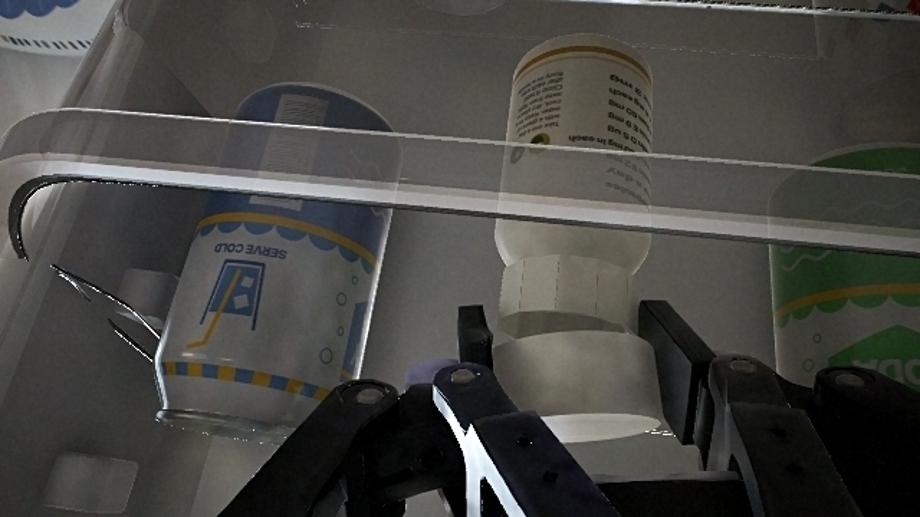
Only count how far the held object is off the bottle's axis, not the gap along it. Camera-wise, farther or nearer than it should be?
Nearer
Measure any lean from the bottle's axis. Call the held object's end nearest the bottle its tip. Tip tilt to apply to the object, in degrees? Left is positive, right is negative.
-10°
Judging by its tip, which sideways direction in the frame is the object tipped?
Left
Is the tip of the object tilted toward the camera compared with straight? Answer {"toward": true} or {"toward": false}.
{"toward": false}
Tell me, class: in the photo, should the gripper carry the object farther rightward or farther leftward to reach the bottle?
It should carry it farther leftward.
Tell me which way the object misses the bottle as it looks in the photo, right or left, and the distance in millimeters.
Right, 0.7 millimeters
